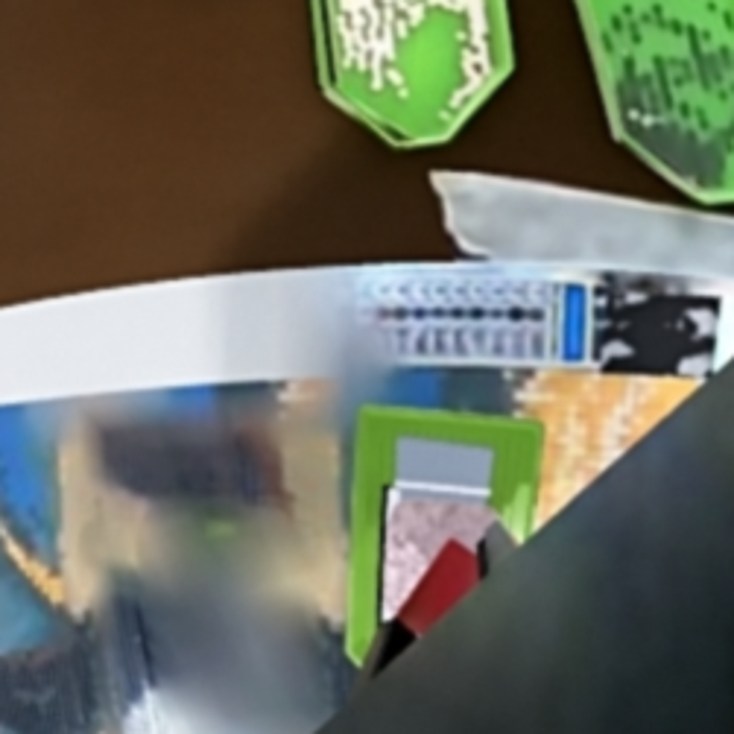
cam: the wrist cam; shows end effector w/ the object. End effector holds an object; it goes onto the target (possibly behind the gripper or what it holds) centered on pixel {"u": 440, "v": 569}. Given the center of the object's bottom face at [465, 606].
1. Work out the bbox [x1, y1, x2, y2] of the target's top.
[385, 505, 499, 630]

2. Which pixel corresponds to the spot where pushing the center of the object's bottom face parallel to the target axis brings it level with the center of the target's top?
[474, 556]

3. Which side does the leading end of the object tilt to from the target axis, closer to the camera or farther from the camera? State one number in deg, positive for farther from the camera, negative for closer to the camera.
6.1

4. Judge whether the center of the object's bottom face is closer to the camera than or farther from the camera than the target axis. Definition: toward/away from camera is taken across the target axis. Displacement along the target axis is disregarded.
Closer

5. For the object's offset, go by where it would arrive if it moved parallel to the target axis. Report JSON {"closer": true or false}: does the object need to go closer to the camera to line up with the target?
{"closer": false}
